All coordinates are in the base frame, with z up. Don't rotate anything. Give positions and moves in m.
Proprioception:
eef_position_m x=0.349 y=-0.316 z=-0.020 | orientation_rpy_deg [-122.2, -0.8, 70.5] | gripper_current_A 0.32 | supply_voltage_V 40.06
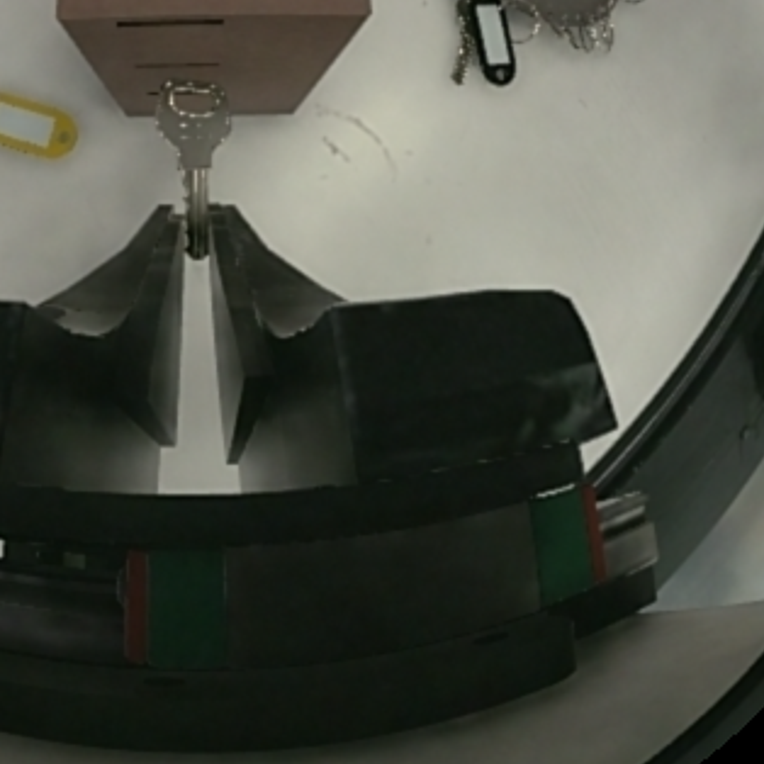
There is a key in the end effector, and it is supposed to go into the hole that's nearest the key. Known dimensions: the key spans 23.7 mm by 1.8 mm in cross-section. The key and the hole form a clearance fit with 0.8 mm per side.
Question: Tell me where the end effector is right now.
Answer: x=0.349 y=-0.316 z=-0.020

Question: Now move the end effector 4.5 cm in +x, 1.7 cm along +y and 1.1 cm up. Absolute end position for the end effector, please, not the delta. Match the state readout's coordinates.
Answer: x=0.394 y=-0.299 z=-0.009
